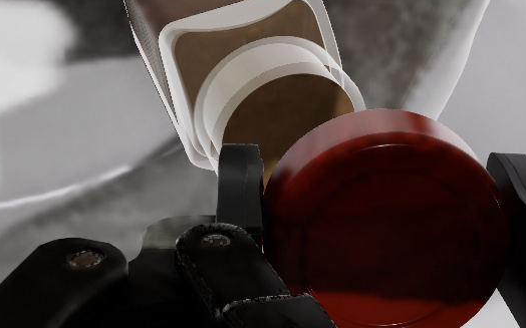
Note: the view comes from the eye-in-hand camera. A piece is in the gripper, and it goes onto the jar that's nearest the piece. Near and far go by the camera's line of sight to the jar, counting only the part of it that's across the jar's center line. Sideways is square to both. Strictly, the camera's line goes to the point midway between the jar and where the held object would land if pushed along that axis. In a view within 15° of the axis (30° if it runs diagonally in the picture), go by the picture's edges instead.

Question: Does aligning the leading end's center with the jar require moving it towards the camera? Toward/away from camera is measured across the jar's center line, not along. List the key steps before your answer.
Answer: Leading end at [374, 216], jar at [290, 137]
Gap along the axis ≈ 37.8 mm
Pushed straight on, it lands at [306, 122]
Its miss has a component of 3.7 px towards the camera
Scale that way ≈ 3.47 px/mm
Offset = 3.7 / 3.47 = 1.1 mm
Final answer: no

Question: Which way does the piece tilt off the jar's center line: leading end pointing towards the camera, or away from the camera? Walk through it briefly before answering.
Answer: If it were straight, the piece would be seen about 45° from end-on
It's seen about 26° from end-on
Its back end leans 45 - 26 = 19° towards the camera, so its leading end points away from the camera
Final answer: away

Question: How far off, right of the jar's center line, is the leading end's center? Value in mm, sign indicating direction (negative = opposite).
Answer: 4.9

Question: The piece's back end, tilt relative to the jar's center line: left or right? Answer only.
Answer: left
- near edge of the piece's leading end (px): [316, 124]
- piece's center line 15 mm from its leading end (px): [388, 251]
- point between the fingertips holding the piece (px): [368, 190]
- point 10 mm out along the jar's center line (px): [305, 159]
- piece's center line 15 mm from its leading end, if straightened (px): [409, 264]
